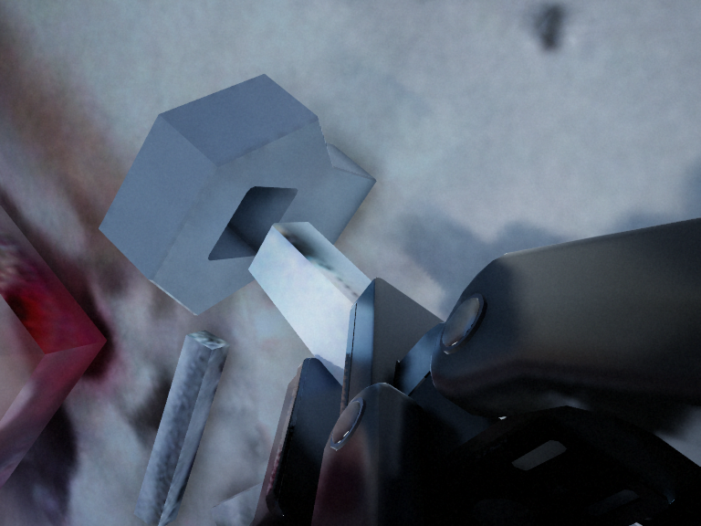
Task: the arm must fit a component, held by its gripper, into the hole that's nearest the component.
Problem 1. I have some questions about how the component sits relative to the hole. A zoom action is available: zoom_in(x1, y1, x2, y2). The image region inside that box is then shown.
zoom_in(120, 100, 410, 390)
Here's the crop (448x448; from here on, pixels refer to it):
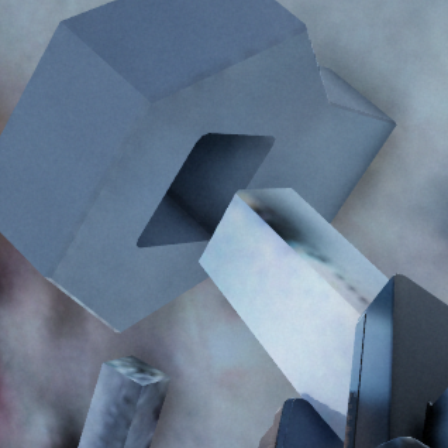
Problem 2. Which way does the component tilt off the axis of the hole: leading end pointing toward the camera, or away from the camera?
away
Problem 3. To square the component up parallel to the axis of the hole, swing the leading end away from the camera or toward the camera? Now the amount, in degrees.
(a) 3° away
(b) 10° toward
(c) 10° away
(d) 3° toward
d
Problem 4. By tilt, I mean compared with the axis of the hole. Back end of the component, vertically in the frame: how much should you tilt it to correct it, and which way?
5°, up
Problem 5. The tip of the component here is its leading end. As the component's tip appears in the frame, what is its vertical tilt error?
Tip tilted up
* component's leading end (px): [244, 221]
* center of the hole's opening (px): [208, 190]
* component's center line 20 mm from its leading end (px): [348, 337]
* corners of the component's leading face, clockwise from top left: [233, 189], [296, 187], [253, 250], [190, 257]
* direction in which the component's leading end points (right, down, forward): [-0.64, -0.67, 0.37]
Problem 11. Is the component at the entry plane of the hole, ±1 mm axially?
no
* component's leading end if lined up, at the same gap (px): [243, 223]
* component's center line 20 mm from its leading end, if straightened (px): [361, 328]
